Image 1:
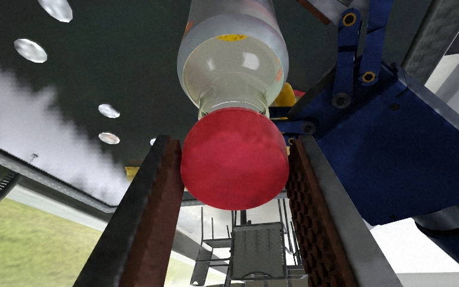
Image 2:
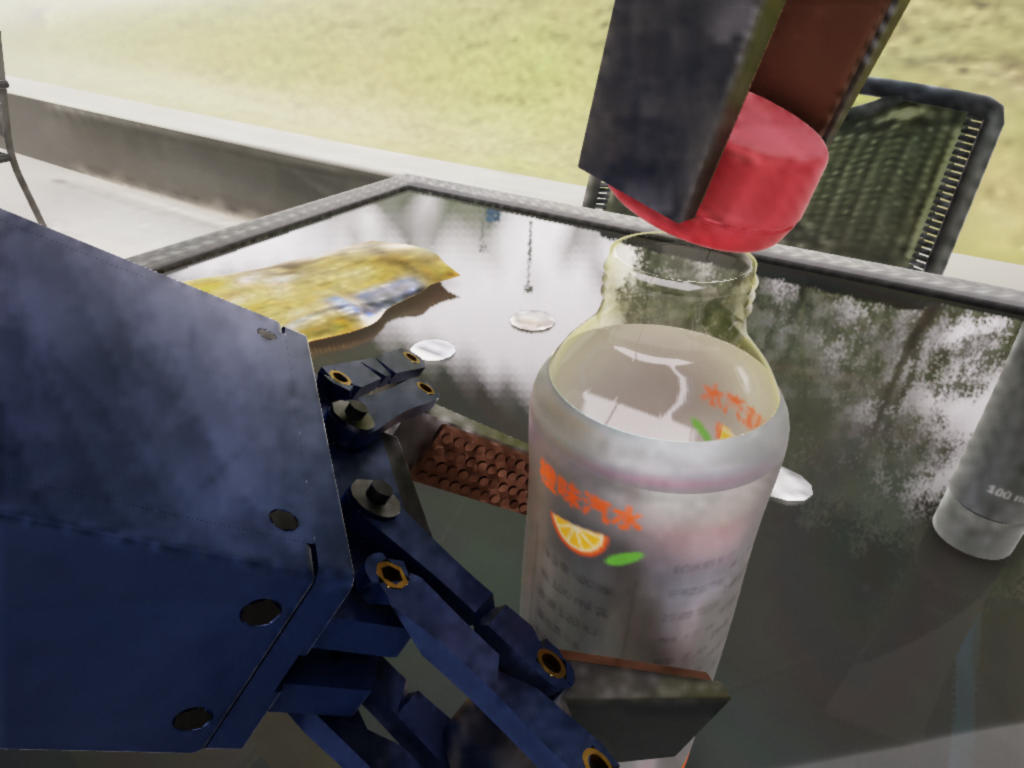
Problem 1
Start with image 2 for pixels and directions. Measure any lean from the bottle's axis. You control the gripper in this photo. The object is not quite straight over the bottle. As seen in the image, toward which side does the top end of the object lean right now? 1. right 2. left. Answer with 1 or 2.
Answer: 1
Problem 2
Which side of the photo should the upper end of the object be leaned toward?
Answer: The left.
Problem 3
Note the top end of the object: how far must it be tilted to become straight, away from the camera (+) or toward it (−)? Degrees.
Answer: 8°
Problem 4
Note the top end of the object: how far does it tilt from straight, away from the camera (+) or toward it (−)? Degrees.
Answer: -8°
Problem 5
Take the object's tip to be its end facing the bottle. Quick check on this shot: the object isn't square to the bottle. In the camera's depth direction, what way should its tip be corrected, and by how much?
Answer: Toward the camera, 8°
